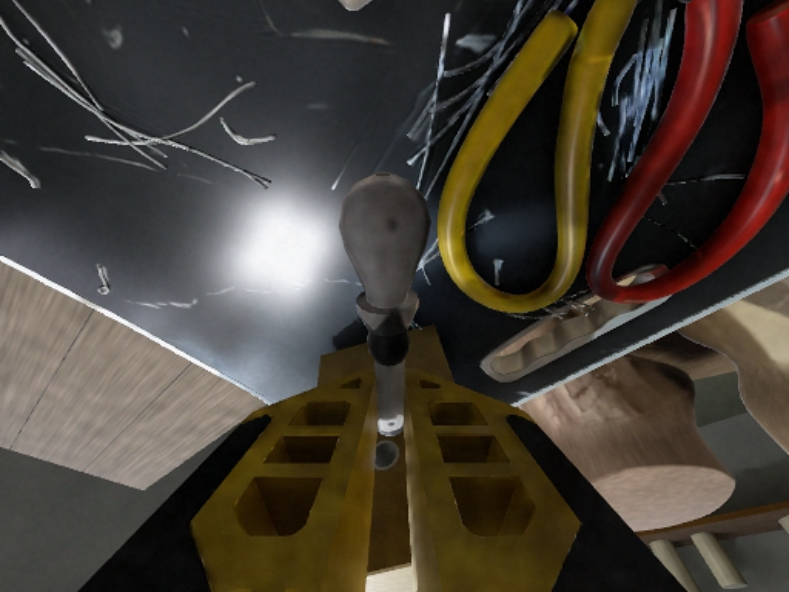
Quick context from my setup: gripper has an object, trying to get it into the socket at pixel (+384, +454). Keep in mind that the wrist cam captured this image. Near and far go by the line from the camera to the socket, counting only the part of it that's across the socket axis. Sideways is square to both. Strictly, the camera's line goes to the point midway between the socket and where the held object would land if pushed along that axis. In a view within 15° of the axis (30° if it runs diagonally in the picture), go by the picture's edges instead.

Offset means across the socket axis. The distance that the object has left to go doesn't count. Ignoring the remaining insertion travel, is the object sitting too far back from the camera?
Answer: No.

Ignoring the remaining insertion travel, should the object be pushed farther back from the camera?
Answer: Yes.

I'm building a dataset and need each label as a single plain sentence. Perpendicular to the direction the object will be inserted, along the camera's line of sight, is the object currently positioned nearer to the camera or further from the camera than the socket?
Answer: It is positioned nearer to the camera.

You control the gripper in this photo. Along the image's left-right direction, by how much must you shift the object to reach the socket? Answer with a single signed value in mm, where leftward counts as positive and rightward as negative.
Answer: +6 mm

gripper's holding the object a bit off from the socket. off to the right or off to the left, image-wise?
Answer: to the right

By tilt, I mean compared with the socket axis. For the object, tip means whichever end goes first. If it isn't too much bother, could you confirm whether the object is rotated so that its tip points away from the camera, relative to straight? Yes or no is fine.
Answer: Yes

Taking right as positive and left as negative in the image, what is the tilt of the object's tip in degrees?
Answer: -13°

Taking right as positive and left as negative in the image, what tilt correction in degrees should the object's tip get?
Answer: 13°

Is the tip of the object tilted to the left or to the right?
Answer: The tip is tilted to the left.
